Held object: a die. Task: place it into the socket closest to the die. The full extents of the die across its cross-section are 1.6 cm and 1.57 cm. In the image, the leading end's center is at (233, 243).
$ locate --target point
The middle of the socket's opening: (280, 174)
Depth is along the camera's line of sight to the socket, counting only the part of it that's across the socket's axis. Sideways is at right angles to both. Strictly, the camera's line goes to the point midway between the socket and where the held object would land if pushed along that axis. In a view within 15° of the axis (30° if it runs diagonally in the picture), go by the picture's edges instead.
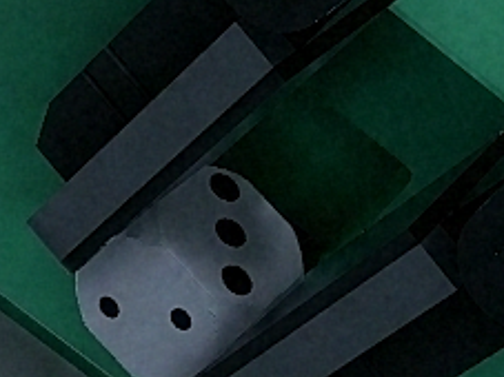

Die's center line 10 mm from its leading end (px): (179, 285)
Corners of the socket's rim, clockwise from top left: (257, 47), (417, 174), (302, 293), (149, 173)
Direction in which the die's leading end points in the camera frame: [0.45, -0.32, 0.83]
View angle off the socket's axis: 34°
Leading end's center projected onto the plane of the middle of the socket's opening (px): (259, 196)
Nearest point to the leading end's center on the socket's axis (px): (255, 219)
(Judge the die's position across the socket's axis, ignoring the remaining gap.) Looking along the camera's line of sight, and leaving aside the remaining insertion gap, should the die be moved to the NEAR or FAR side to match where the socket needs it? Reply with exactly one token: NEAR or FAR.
NEAR
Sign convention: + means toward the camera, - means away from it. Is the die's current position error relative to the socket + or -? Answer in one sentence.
The error is -.
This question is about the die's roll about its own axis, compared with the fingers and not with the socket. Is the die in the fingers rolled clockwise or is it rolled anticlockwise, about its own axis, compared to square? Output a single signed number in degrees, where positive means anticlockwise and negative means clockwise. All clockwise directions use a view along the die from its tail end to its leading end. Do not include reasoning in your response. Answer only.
7
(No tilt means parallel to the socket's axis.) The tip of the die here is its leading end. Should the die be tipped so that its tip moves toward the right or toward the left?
Its tip should move toward the left.
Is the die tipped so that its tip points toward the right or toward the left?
Its tip points toward the right.
